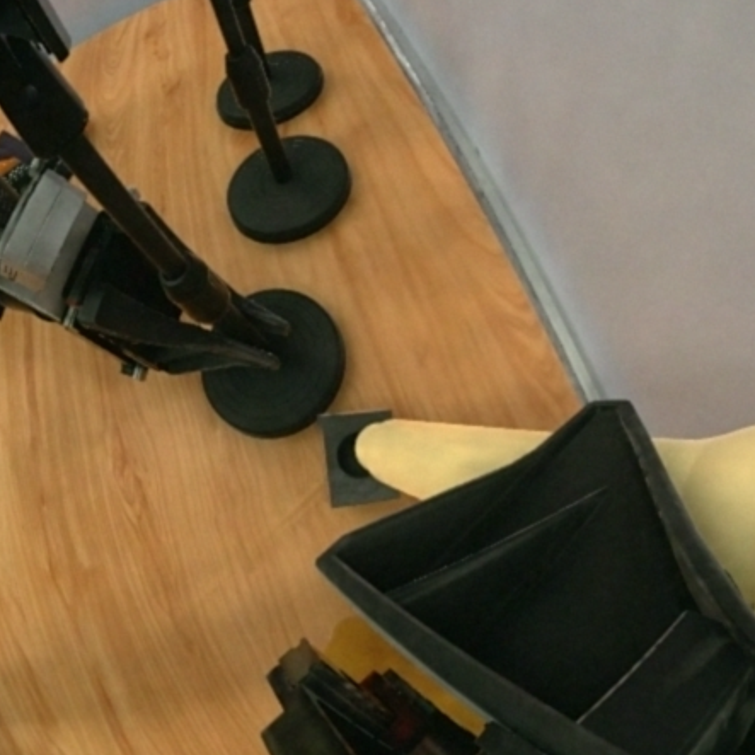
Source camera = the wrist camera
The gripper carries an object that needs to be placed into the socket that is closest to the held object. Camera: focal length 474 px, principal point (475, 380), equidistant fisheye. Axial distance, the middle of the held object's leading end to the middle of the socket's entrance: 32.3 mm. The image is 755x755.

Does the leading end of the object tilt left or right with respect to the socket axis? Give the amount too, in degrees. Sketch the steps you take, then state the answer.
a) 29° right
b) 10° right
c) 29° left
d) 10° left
Leading end at (377, 447)
50 mm back along its center line: (424, 459)
If it were straight, that would be at (404, 460)
The difference has a component of 19.8 px right
At about 2.26 px/mm, that's 19.8 / 2.26 = 8.8 mm
Its back end leans asin(8.8 / 50) = 10° that way, so its leading end points left
Final answer: d

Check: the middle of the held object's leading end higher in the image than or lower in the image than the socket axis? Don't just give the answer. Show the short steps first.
Leading end at (377, 447), socket at (360, 455)
Gap along the axis ≈ 32.3 mm
Pushed straight in, it lands at (365, 441)
Its miss has a component of 13.6 px up in the image
Scale that way ≈ 1.71 px/mm
Offset = 13.6 / 1.71 = 8.0 mm
Final answer: Higher

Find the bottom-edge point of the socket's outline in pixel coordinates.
(360, 478)

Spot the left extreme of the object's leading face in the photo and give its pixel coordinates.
(354, 448)

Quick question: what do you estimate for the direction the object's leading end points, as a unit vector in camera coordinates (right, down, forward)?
[-0.57, 0.02, 0.82]
